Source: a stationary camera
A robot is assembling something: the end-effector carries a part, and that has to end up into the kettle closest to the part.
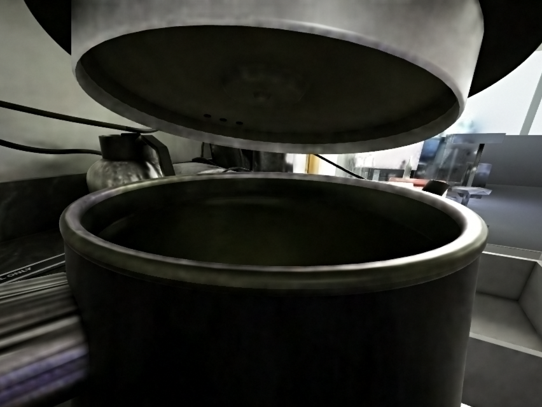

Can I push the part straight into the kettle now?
No. Tilt the part's tail end 6 degrees left and 12 degrees toward the camera, pivoting on its bottom. Then guide it straight in.
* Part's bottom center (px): (258,124)
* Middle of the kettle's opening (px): (260,192)
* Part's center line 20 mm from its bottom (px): (271,19)
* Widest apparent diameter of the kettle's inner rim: 382 px
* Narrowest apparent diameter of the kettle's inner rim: 90 px
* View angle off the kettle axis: 79 degrees
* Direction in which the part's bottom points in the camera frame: [-0.12, 0.98, 0.19]
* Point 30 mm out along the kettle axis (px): (265,38)
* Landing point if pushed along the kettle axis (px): (256,192)
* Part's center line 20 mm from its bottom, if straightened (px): (261,7)
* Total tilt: 13 degrees
